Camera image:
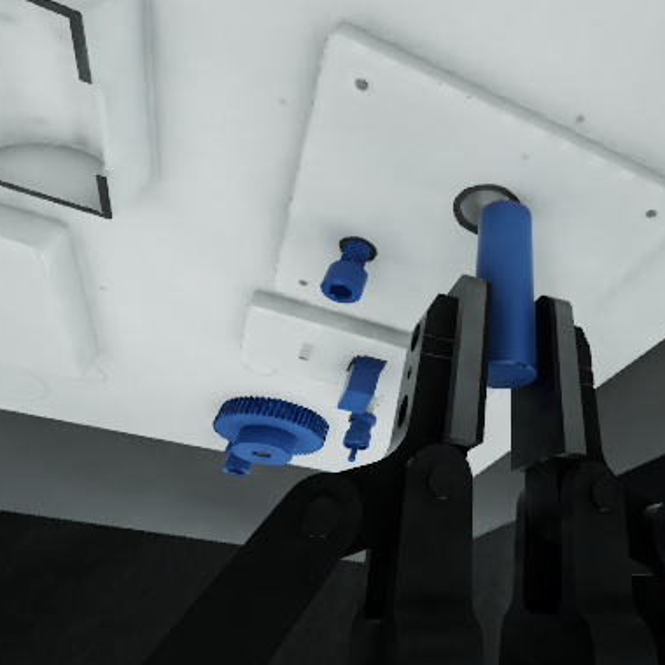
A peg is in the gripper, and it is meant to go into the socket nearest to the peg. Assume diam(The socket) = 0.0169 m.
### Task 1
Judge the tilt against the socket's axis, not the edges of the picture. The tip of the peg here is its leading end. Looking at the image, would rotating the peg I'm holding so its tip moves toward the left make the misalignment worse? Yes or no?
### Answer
Yes

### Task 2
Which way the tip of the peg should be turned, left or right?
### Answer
It should be turned to the right.

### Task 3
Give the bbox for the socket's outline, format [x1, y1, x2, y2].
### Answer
[460, 190, 515, 230]

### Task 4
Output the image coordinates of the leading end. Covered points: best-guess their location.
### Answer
[505, 216]

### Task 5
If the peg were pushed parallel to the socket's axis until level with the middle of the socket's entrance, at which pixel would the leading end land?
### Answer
[506, 208]

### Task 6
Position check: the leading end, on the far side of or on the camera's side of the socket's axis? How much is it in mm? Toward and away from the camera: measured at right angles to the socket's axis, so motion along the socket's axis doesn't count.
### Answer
2 mm to the camera's side

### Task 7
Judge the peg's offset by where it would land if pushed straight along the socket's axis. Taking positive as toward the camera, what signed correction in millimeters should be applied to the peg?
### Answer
-2 mm

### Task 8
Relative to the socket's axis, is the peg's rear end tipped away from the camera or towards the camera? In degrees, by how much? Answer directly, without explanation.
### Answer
5° away

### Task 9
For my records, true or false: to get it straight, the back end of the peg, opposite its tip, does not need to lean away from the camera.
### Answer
True

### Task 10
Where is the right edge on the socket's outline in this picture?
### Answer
[515, 214]

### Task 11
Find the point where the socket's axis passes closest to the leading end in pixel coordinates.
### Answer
[486, 219]

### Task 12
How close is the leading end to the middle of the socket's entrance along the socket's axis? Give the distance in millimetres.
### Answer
4 mm

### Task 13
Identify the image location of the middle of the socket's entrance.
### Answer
[487, 211]
